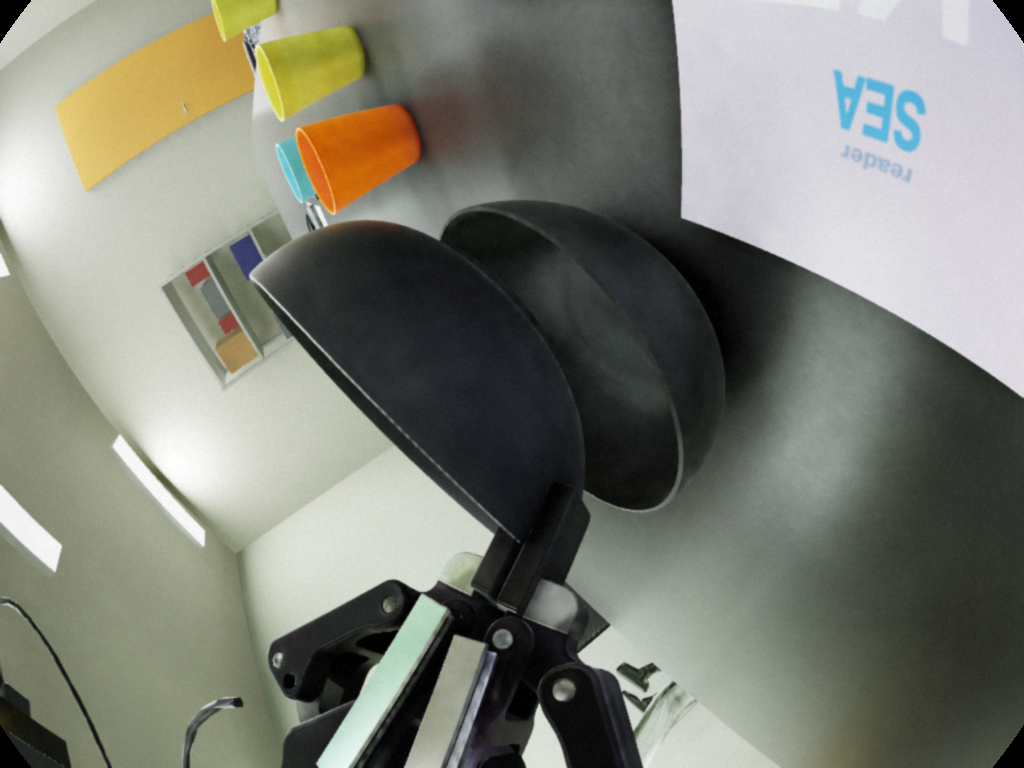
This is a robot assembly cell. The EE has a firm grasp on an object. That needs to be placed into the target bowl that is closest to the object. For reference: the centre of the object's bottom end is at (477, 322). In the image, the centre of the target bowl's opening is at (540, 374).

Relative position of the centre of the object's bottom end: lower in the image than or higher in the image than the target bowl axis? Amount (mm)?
Higher, 36 mm
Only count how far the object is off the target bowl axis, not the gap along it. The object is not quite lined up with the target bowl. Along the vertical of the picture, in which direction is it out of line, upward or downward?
Upward
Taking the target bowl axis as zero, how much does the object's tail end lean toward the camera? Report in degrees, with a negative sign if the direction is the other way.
0.8
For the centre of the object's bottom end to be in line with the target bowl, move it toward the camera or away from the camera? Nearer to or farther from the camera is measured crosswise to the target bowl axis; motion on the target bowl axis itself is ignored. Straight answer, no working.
Away
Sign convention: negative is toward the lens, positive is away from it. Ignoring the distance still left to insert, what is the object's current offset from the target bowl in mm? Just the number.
-6
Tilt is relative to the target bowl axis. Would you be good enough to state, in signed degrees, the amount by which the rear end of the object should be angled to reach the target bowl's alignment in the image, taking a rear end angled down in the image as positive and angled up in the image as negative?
-12.2°
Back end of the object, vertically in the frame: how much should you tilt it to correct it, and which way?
12.2°, up
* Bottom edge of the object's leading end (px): (548, 394)
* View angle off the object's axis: 68.8 deg
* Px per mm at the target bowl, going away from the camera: 0.8
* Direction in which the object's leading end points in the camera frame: [0.64, -0.70, 0.32]
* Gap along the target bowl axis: 15 mm
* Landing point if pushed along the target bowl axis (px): (503, 307)
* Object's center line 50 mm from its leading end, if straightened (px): (383, 381)
